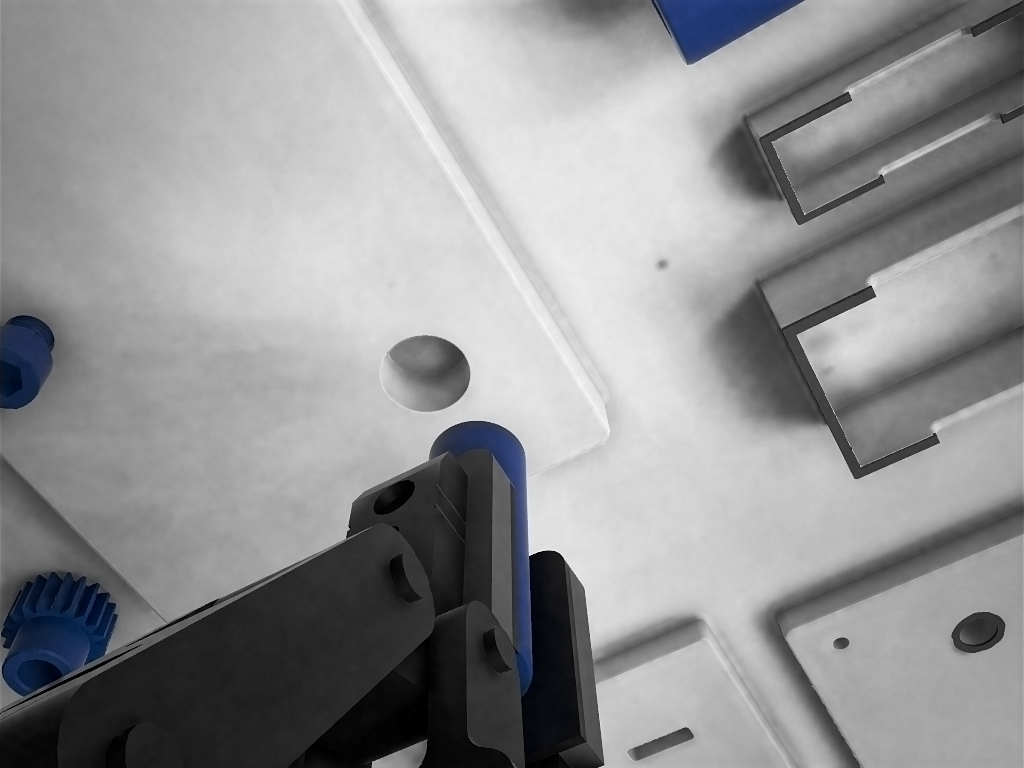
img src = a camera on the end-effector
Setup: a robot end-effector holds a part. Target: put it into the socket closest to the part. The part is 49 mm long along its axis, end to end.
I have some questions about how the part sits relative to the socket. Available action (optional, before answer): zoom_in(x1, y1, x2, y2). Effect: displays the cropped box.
zoom_in(250, 230, 610, 590)
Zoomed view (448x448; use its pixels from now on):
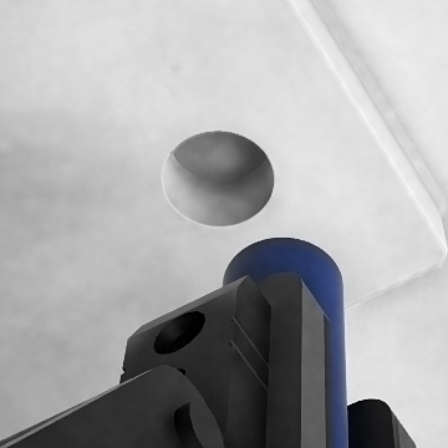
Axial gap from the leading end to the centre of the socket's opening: 30 mm
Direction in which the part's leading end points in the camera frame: [-0.01, -0.52, 0.85]
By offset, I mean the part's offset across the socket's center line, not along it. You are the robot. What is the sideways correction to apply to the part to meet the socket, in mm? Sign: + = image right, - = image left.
-9 mm
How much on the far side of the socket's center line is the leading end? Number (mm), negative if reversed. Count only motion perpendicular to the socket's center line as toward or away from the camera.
-2
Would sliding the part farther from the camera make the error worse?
No
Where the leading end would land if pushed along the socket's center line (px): (280, 171)
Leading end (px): (283, 285)
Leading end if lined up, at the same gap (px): (212, 295)
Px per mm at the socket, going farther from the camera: 5.6
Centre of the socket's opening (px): (218, 180)
